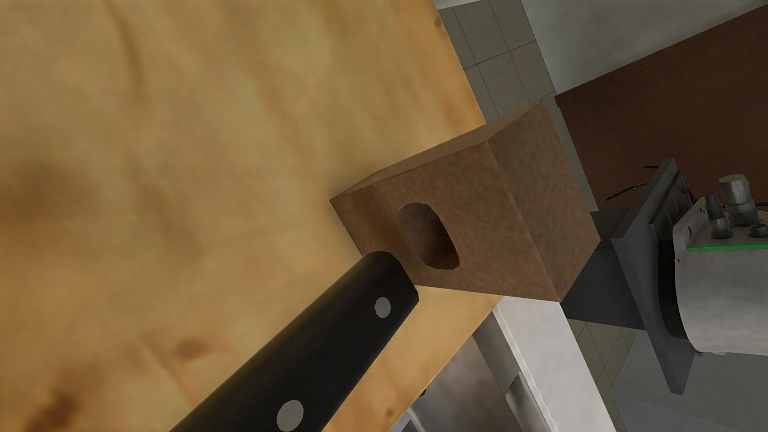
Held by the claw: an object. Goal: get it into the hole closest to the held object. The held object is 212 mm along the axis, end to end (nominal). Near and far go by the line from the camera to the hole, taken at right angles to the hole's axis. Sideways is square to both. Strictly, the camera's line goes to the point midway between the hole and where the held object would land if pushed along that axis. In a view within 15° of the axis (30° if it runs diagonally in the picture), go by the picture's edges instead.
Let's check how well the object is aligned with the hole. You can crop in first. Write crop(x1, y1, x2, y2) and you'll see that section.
crop(190, 92, 530, 432)
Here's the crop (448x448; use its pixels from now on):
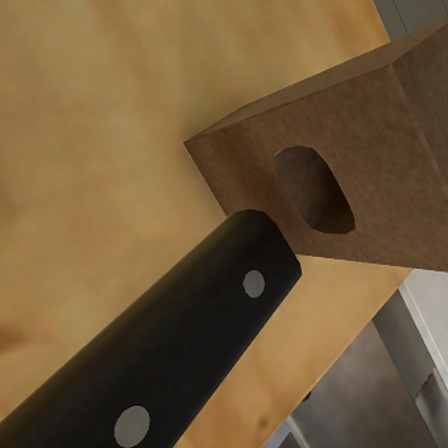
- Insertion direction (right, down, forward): [0.70, -0.50, 0.51]
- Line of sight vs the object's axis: 53°
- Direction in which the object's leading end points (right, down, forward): [0.55, -0.47, 0.69]
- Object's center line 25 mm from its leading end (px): [212, 303]
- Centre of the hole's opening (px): [312, 191]

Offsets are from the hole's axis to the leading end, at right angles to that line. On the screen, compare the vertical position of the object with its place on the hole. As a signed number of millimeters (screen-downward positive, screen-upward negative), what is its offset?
+2 mm

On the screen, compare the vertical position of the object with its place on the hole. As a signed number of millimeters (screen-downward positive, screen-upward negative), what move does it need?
-2 mm

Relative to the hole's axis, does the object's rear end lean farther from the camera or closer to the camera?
Closer

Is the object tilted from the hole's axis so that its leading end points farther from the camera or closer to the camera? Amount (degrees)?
12° farther
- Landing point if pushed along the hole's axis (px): [290, 221]
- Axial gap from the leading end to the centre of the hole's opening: 12 mm
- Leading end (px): [264, 245]

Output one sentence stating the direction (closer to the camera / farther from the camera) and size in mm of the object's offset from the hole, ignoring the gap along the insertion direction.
The object is 20 mm farther from the camera.
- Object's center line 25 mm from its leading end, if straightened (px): [200, 301]
